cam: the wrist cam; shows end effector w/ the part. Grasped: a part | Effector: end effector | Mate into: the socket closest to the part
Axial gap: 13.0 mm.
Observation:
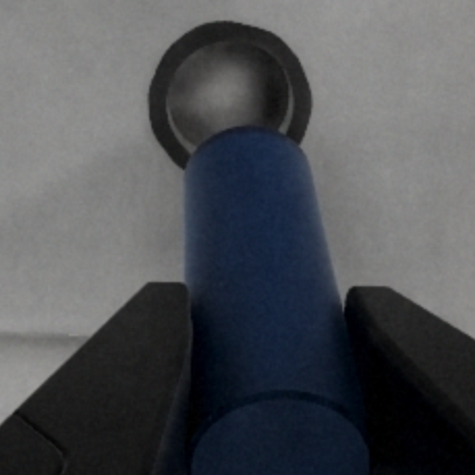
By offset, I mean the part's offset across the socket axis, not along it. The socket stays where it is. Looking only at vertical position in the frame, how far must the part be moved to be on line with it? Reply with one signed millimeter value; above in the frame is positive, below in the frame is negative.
+7.7 mm
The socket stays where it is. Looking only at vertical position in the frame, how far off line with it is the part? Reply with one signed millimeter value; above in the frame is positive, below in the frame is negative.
-7.7 mm
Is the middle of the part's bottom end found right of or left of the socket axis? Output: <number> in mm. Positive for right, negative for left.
1.8
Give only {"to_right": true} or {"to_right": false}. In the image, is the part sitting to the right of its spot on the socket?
{"to_right": true}
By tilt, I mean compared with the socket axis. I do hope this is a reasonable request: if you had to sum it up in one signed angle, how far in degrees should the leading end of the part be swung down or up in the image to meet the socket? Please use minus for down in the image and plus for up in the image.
-16.6°
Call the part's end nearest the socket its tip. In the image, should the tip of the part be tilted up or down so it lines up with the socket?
down
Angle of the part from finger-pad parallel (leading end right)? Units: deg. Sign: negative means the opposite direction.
0.7
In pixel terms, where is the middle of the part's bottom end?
(247, 181)
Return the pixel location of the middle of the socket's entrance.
(230, 104)
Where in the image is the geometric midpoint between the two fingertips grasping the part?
(250, 334)
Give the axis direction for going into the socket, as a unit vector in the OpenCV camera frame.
[0.02, -0.19, 0.98]
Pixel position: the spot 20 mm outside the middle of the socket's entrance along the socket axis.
(236, 129)
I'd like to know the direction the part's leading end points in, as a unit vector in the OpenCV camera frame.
[0.01, -0.47, 0.89]
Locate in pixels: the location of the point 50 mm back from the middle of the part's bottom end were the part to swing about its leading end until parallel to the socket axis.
(278, 312)
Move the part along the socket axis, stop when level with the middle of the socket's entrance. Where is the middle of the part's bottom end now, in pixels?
(242, 161)
